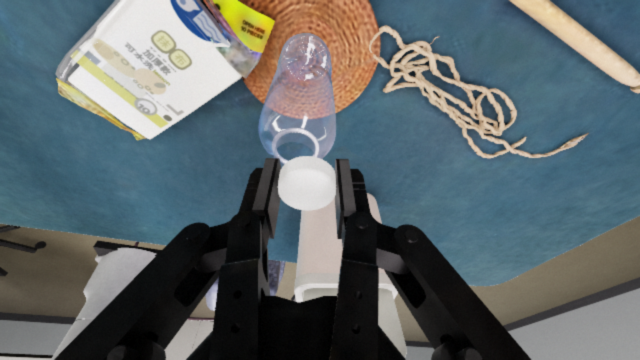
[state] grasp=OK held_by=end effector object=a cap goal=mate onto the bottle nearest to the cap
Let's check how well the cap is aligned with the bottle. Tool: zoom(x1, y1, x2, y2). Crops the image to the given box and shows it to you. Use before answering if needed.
zoom(250, 80, 390, 220)
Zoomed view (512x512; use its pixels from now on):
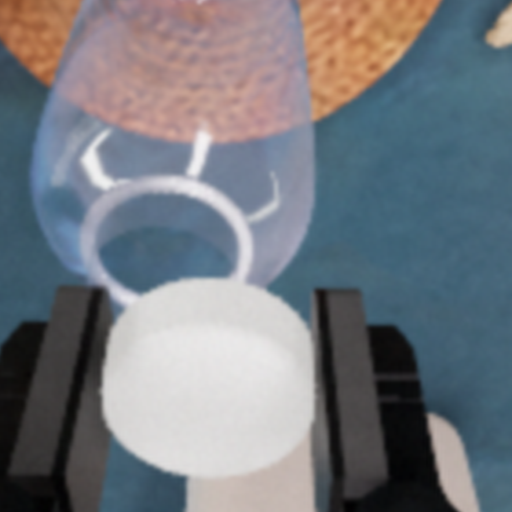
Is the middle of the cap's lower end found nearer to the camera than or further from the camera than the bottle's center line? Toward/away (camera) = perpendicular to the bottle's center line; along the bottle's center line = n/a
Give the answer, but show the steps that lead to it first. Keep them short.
Leading end at [211, 359], bottle at [167, 252]
Gap along the axis ≈ 28.4 mm
Pushed straight on, it lands at [216, 244]
Its miss has a component of 11.9 px nearer to the camera
Scale that way ≈ 4.54 px/mm
Offset = 11.9 / 4.54 = 2.6 mm
Answer: Nearer
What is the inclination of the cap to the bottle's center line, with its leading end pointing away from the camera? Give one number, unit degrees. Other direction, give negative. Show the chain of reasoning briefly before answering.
If it were straight, the cap would be seen about 45° from end-on
It's seen about 43° from end-on
Its rear end leans 45 - 43 = 2° nearer to the camera, so its leading end points further from the camera
Answer: 2
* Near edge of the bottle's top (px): [170, 177]
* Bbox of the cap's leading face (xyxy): [107, 276, 315, 430]
